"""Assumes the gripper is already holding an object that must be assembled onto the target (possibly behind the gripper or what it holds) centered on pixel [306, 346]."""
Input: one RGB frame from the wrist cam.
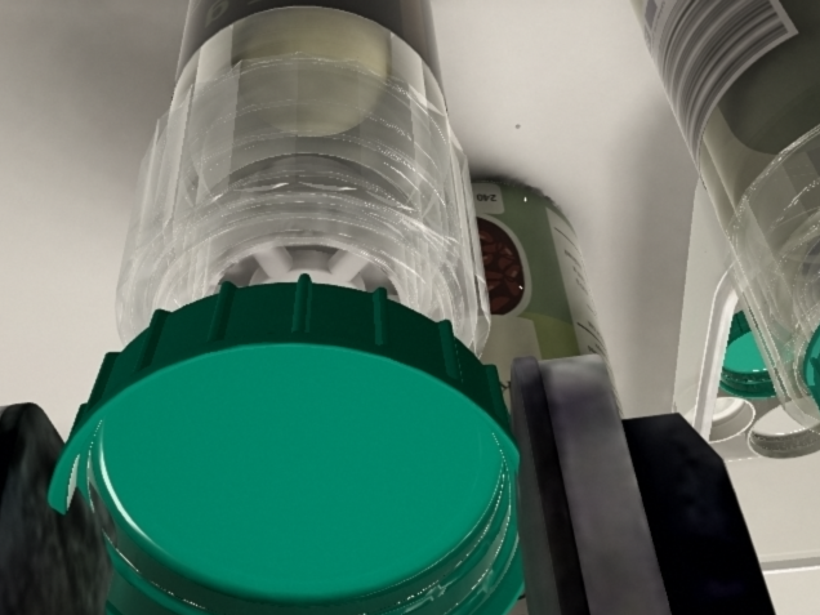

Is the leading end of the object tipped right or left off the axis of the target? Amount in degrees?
1.9 degrees right
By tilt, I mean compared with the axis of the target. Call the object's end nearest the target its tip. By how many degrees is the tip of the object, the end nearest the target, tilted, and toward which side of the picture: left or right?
1.9° to the right
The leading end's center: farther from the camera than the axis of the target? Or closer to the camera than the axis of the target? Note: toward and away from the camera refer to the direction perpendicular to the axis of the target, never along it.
Closer
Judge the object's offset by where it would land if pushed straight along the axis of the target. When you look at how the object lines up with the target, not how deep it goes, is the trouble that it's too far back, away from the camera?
No
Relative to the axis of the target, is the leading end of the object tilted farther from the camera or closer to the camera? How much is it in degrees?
13.8 degrees farther
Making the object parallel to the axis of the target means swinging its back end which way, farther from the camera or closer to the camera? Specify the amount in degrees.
13.8 degrees farther
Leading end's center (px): [303, 454]
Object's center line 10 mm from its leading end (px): [298, 533]
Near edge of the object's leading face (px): [309, 264]
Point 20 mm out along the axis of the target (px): [303, 480]
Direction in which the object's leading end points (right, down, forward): [-0.04, -0.58, 0.81]
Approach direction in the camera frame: [-0.06, -0.76, 0.64]
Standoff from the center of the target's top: 28.6 mm
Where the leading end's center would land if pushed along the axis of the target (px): [307, 243]
